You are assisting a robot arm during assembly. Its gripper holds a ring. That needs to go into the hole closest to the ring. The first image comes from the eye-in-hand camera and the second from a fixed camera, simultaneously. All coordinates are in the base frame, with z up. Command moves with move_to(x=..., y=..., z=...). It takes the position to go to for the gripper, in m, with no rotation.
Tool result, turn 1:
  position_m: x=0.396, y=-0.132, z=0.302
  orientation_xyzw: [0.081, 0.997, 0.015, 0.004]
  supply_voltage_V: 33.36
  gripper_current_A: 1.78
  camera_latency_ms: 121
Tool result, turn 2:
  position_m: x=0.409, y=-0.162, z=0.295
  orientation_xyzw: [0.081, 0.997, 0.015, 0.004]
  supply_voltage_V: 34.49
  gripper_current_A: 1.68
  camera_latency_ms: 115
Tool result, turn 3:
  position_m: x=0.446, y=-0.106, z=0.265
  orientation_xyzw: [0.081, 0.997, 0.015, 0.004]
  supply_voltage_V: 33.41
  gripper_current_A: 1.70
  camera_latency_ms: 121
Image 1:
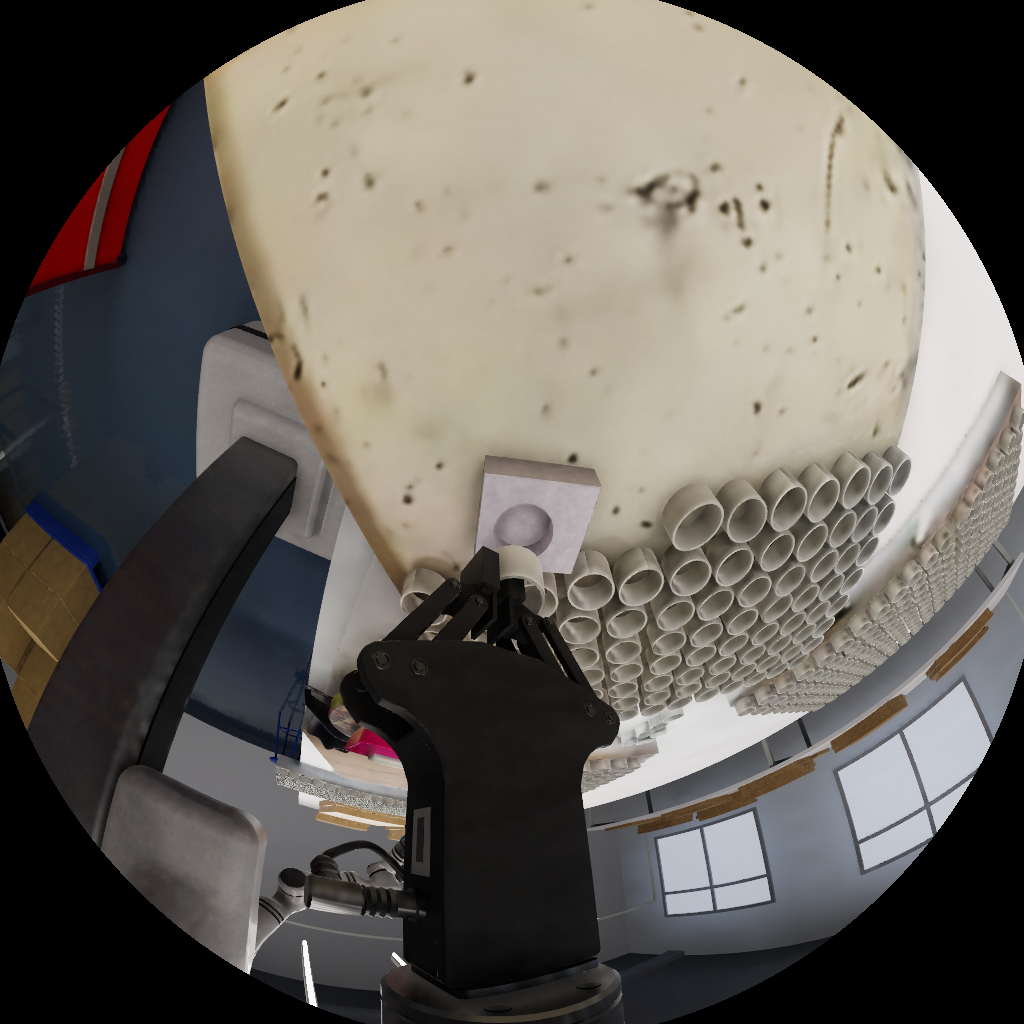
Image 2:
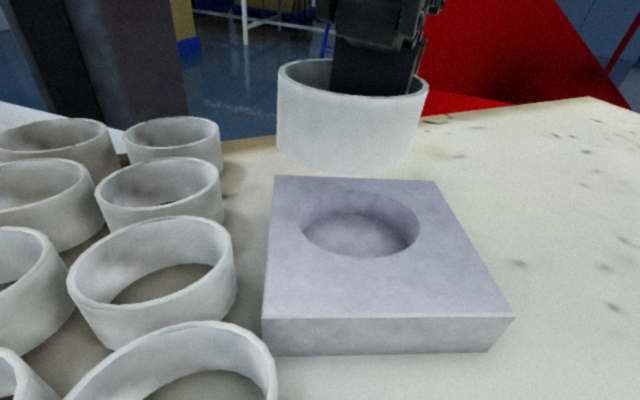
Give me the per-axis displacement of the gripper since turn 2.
x=0.037, y=0.056, z=-0.030

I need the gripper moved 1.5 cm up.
move_to(x=0.446, y=-0.106, z=0.280)

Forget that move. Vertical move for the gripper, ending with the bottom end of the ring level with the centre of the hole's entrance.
move_to(x=0.446, y=-0.106, z=0.245)
